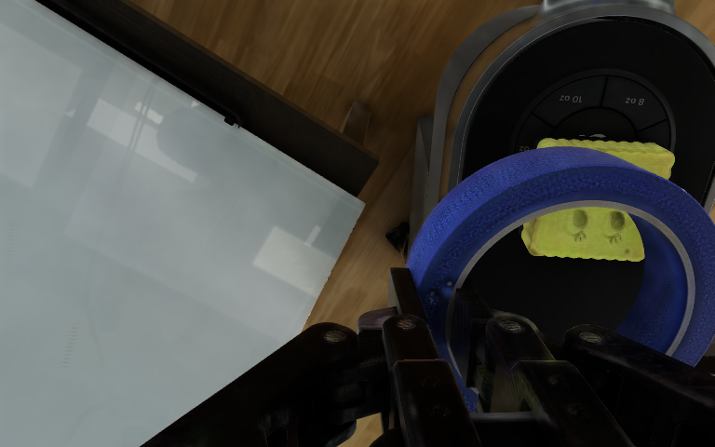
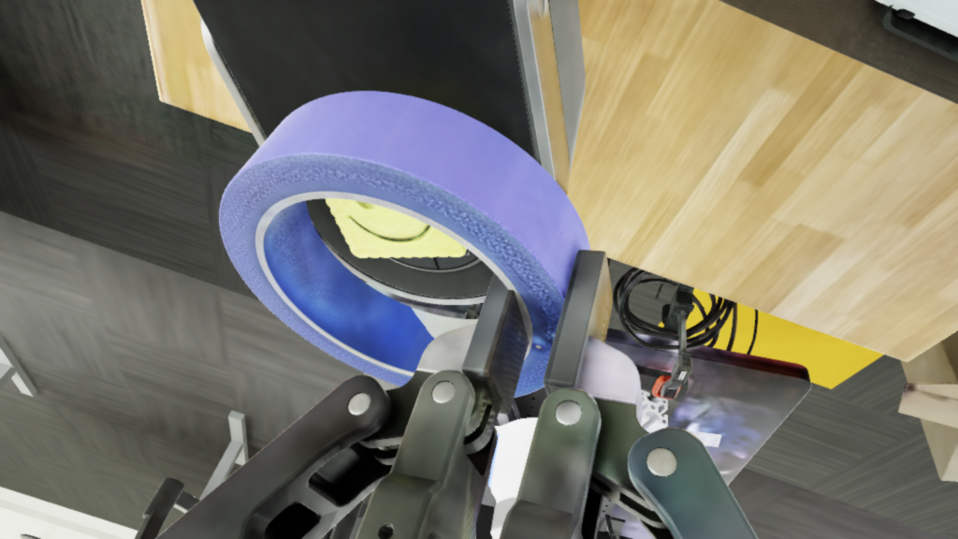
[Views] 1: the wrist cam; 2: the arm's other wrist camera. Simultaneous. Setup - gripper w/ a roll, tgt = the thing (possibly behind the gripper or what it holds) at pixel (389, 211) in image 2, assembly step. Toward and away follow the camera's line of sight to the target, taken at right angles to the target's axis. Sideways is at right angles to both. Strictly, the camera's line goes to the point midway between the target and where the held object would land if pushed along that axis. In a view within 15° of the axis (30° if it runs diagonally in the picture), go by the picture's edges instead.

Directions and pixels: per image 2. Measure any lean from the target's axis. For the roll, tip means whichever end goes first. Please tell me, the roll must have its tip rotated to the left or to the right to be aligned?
To the left.

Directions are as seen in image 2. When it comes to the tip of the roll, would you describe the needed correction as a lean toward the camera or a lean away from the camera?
Away

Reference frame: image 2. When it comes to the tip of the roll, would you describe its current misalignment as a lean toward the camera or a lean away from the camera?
Toward

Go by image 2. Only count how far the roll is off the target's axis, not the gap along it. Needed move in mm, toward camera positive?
-31.8 mm

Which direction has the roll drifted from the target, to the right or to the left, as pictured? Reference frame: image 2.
It has drifted to the right.
